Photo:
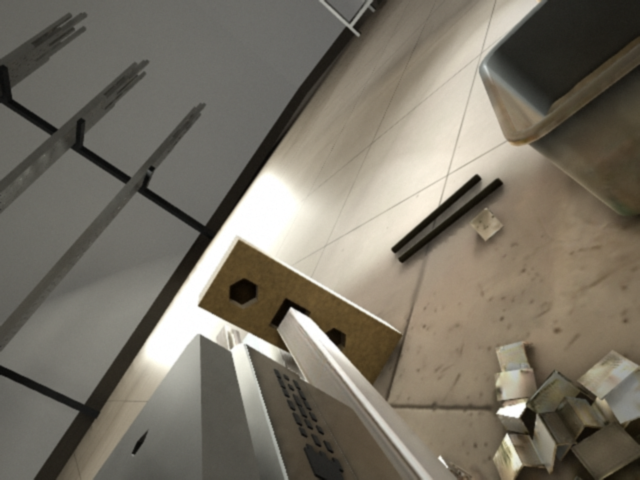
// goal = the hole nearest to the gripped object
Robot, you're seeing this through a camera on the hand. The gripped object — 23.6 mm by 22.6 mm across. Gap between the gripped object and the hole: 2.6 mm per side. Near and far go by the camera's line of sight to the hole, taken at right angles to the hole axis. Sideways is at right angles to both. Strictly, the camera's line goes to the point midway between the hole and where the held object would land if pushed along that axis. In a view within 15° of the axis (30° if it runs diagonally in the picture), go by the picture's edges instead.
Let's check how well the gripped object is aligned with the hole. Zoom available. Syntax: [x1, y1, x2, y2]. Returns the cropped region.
[240, 280, 340, 380]
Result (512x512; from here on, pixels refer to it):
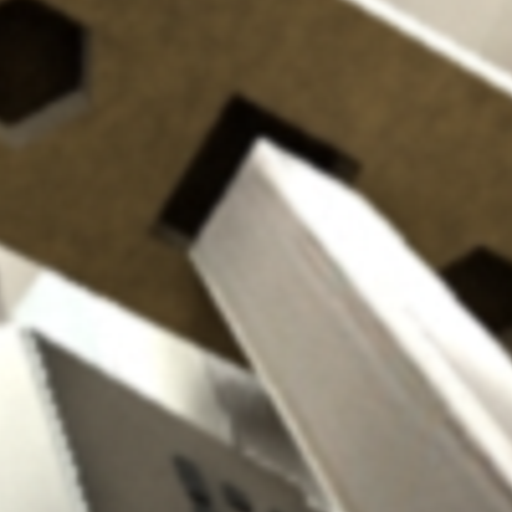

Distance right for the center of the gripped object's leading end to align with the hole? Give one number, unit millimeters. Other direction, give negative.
-0.6

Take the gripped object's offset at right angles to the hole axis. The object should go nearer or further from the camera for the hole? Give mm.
Nearer, 5.7 mm.

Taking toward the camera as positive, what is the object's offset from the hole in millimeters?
-5.7 mm

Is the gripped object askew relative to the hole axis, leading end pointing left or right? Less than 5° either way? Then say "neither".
neither

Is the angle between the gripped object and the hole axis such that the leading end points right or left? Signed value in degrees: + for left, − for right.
+2
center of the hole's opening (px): (256,198)
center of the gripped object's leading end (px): (277,226)
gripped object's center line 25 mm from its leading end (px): (310,270)
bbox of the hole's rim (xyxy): [146, 91, 364, 304]
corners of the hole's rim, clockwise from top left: (233,91), (364,164), (279,304), (146,234)
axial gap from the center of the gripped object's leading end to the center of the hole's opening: 1.8 mm
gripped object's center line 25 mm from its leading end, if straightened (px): (307,275)
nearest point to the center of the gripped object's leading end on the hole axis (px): (258,202)
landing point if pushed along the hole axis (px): (275,223)
